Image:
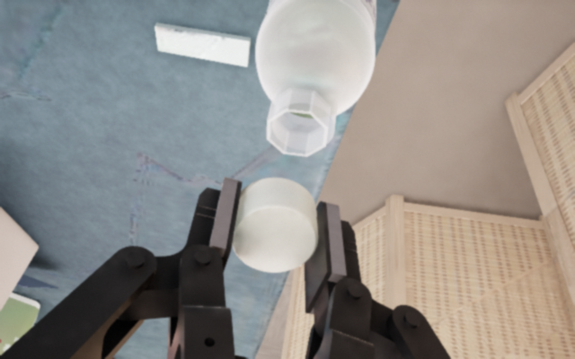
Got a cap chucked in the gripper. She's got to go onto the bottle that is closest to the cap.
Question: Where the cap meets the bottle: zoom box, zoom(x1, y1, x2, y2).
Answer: zoom(150, 70, 380, 300)
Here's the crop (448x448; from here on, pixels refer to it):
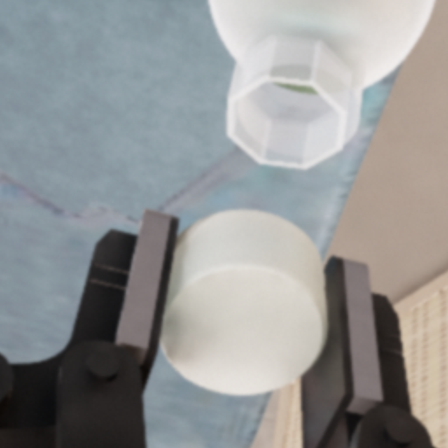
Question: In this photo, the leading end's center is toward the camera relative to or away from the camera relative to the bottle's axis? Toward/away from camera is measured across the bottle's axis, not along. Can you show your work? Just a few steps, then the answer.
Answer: Leading end at [242, 279], bottle at [286, 124]
Gap along the axis ≈ 31.3 mm
Pushed straight on, it lands at [263, 166]
Its miss has a component of 45.6 px away from the camera
Scale that way ≈ 3.44 px/mm
Offset = 45.6 / 3.44 = 13.3 mm
=> Away
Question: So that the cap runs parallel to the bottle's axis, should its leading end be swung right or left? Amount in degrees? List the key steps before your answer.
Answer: Leading end at [242, 279]
10 mm back along its center line: [242, 310]
If it were straight, that would be at [234, 321]
The difference has a component of 6.0 px right
At about 5.38 px/mm, that's 6.0 / 5.38 = 1.1 mm
Its tail end leans asin(1.1 / 10) = 6° that way, so its leading end points left
=> 6° right
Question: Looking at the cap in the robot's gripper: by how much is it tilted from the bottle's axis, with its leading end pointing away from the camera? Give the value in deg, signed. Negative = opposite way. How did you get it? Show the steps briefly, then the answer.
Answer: Leading end at [242, 279]
10 mm back along its center line: [242, 310]
If it were straight, that would be at [234, 321]
The difference has a component of 9.3 px toward the camera
At about 3.18 px/mm, that's 9.3 / 3.18 = 2.9 mm
Its tail end leans asin(2.9 / 10) = 17° that way, so its leading end points away from the camera
=> +17
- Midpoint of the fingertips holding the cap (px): [241, 291]
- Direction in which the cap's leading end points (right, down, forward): [-0.02, -0.52, 0.85]
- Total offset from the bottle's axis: 13.6 mm
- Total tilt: 18°
